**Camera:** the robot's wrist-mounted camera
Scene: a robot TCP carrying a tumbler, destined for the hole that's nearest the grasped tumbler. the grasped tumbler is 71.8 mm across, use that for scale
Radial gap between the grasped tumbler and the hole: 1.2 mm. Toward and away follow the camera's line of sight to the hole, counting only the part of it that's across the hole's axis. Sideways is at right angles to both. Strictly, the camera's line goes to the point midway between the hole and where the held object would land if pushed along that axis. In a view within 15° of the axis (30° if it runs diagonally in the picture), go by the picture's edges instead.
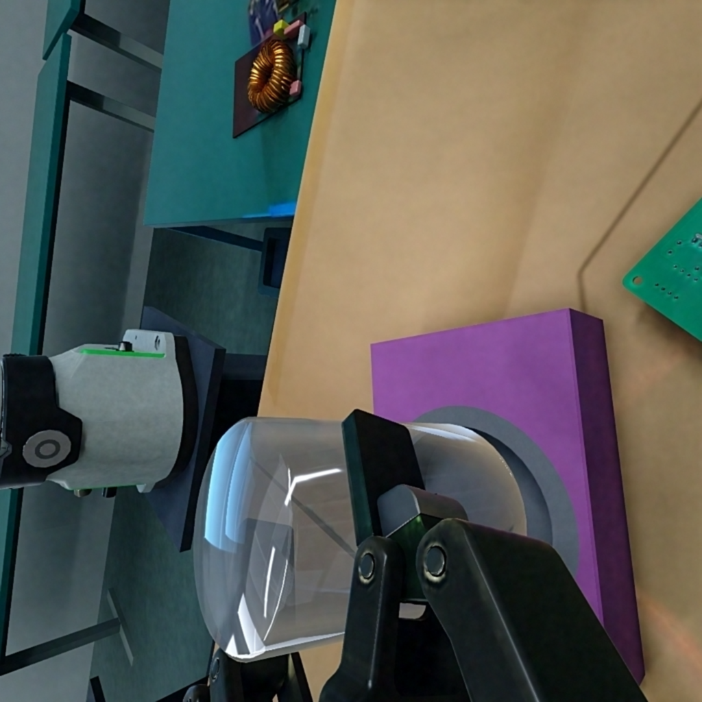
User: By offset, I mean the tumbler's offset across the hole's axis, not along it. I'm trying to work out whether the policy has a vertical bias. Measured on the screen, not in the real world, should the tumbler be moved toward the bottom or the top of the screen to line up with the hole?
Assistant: Bottom
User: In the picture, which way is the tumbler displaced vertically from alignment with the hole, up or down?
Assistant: Up
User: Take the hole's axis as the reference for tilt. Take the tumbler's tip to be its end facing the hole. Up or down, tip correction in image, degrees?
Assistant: Up 9°
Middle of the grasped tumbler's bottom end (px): (444, 512)
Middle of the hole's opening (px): (462, 513)
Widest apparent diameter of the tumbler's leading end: 192 px
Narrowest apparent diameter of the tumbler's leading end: 140 px
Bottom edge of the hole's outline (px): (504, 609)
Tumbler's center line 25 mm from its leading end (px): (402, 515)
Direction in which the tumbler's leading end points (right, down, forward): [0.77, 0.19, 0.61]
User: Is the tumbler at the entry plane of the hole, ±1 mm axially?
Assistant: No
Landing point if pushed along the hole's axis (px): (460, 506)
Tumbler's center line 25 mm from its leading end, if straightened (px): (406, 526)
